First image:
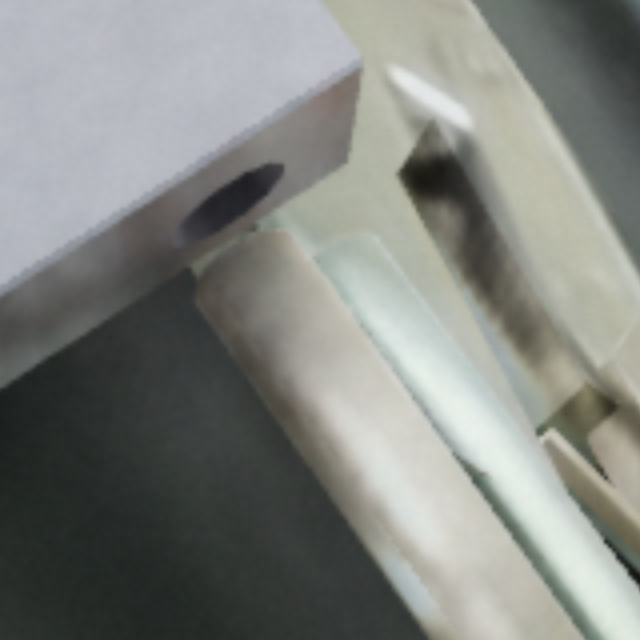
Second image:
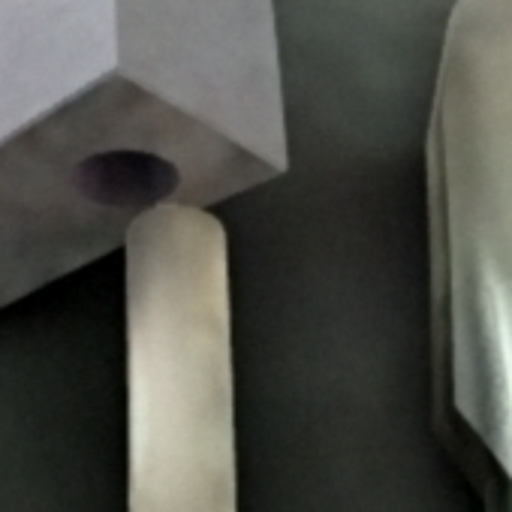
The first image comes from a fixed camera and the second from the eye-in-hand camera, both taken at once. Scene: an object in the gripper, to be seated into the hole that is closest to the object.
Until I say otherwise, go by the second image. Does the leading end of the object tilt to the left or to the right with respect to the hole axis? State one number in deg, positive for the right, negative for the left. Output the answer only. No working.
0
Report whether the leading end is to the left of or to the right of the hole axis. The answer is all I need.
Right
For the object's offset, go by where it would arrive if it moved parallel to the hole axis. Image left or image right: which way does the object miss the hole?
Image right
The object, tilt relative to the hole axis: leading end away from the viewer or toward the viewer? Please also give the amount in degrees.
0°
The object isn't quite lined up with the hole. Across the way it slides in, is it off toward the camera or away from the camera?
away
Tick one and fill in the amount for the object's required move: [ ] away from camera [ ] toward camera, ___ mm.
Toward camera, 5.9 mm
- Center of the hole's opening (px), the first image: [228, 204]
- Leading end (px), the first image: [235, 254]
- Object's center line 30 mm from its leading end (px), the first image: [442, 548]
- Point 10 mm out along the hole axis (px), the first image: [298, 301]
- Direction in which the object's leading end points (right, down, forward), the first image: [-0.58, -0.77, 0.28]
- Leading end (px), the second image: [174, 222]
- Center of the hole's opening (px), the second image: [124, 179]
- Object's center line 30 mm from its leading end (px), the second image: [182, 476]
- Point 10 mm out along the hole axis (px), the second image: [126, 258]
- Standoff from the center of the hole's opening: 1.9 mm
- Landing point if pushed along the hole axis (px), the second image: [174, 208]
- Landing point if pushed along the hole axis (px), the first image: [222, 237]
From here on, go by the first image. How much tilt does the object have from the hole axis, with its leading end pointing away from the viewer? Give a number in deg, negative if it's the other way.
0
